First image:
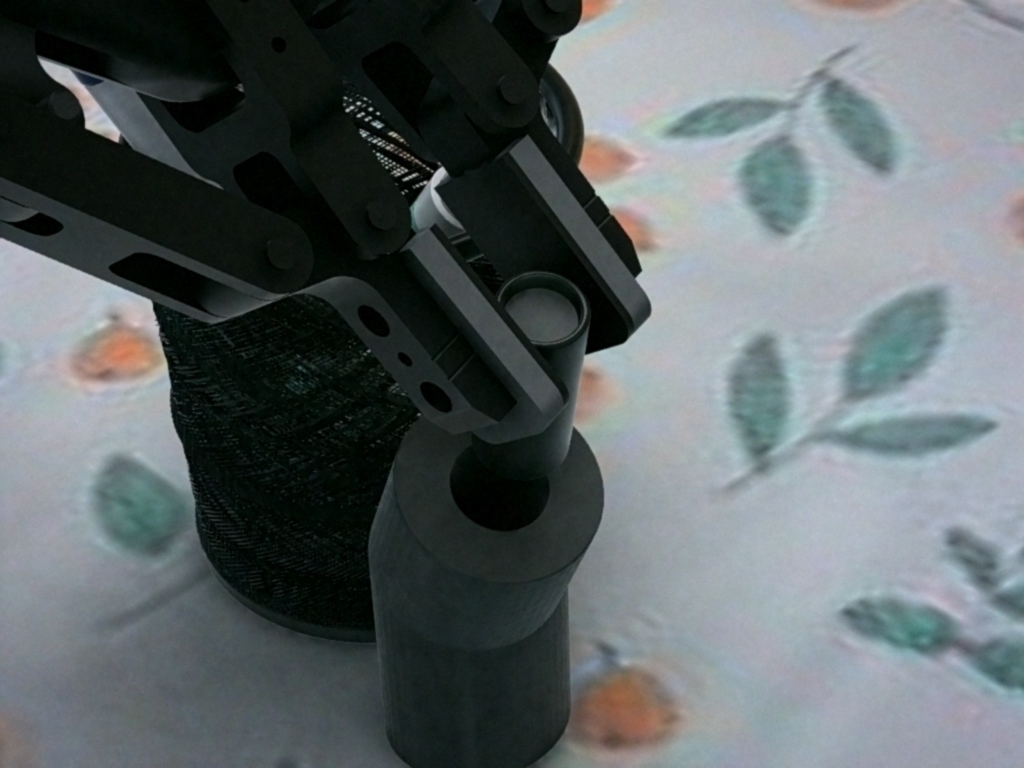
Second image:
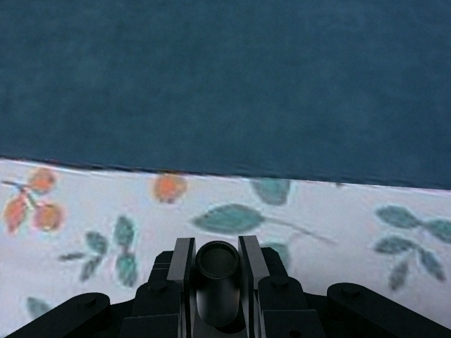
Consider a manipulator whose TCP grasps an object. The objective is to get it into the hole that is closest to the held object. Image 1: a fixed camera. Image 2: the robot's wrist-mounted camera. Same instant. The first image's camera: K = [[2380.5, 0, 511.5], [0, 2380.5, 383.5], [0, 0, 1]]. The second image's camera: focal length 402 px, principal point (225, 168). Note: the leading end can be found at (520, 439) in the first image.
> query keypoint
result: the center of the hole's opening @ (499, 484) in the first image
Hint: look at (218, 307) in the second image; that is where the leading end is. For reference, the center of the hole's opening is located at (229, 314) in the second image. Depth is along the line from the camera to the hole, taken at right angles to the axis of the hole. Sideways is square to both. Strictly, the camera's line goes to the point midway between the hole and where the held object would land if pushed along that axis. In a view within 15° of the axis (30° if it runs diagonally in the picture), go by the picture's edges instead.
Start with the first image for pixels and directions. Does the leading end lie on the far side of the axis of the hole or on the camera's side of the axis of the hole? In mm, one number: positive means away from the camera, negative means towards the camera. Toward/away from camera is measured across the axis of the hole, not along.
5
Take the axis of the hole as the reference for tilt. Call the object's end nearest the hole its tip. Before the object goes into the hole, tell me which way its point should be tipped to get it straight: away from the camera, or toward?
Away
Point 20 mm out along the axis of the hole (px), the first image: (521, 434)
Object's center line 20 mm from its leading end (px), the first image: (530, 375)
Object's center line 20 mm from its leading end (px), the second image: (217, 284)
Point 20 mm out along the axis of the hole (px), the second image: (231, 287)
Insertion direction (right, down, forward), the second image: [-0.02, 0.78, 0.62]
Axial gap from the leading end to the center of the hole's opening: 8 mm
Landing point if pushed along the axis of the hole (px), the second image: (217, 317)
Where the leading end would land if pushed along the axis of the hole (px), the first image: (511, 459)
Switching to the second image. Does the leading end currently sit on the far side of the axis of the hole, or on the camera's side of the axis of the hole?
Camera's side
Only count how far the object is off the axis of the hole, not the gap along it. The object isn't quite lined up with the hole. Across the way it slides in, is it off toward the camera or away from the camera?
toward
